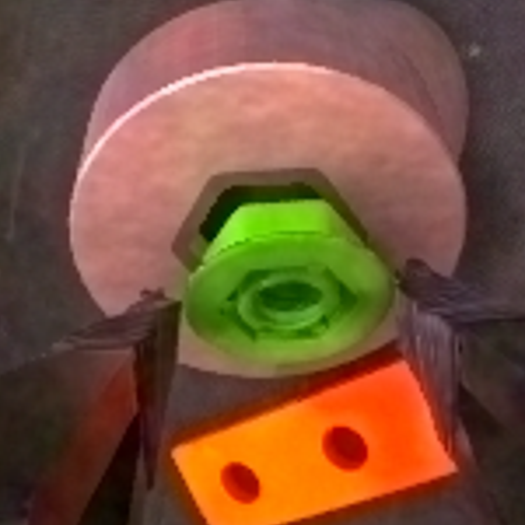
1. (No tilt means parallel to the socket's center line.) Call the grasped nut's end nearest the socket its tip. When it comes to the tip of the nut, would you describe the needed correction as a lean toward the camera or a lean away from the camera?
Away
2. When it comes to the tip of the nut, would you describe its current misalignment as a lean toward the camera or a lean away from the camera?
Toward
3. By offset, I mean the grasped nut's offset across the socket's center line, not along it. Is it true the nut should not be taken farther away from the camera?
No
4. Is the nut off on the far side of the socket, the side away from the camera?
No
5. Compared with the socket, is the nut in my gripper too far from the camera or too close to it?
It's too close to the camera.
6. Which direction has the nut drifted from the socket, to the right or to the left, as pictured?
It has drifted to the right.
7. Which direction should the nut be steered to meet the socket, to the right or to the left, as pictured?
It should be steered to the left.
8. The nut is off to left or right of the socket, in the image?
Right
